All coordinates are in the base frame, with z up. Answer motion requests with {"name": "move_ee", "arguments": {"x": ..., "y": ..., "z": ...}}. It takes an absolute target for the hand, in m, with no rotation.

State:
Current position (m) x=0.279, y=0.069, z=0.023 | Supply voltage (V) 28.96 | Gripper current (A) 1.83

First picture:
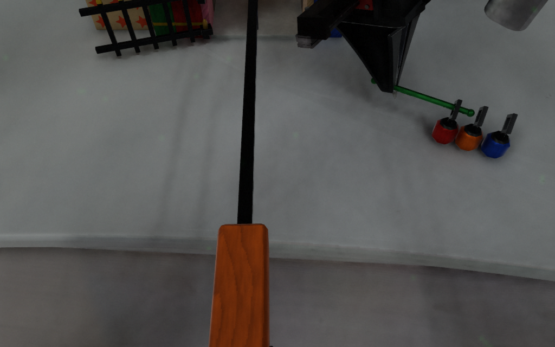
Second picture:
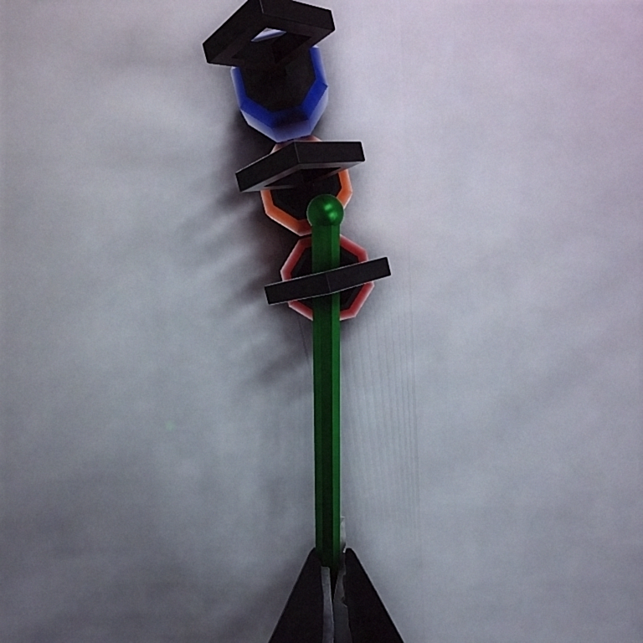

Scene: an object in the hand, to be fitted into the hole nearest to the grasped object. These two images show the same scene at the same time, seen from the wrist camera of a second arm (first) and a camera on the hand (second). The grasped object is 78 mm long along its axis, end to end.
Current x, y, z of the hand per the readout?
x=0.279, y=0.069, z=0.023
